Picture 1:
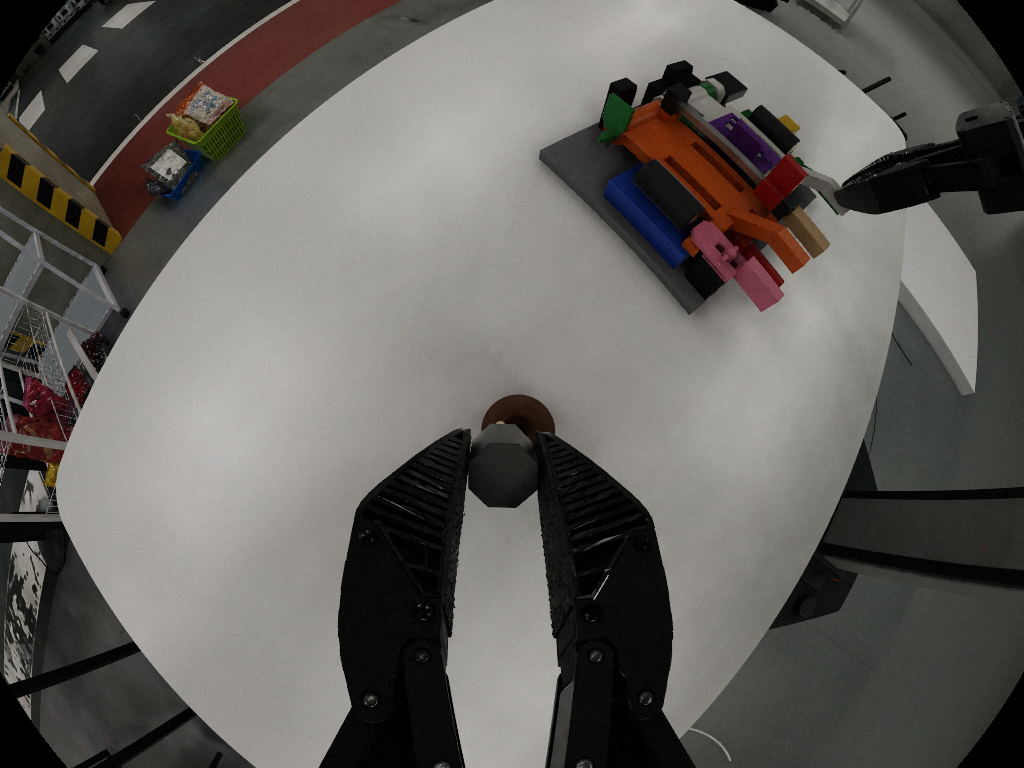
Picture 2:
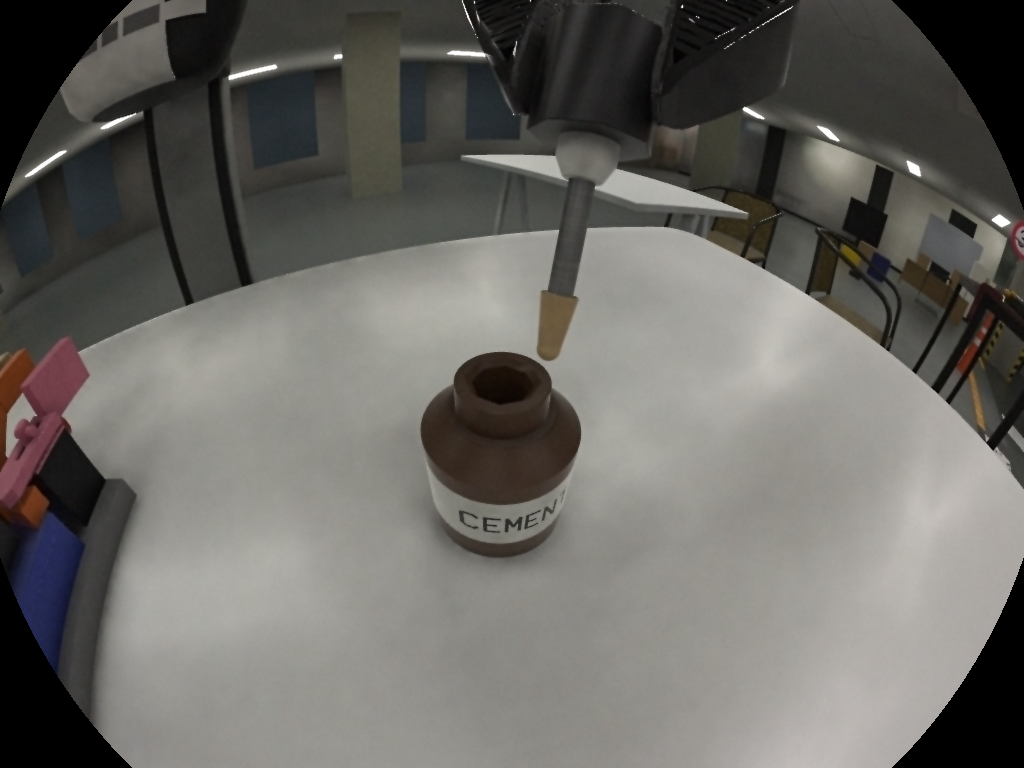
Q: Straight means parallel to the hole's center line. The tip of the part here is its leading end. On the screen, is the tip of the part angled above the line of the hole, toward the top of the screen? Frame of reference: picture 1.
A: Yes
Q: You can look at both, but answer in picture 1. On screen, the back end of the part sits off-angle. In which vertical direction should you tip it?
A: Up
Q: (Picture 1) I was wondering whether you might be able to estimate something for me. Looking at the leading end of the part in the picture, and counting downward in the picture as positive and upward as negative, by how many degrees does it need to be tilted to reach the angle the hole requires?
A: +19°
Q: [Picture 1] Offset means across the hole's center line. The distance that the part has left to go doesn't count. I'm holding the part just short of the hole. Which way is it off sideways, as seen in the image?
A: Left.
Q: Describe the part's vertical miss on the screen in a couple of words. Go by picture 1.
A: Too far up
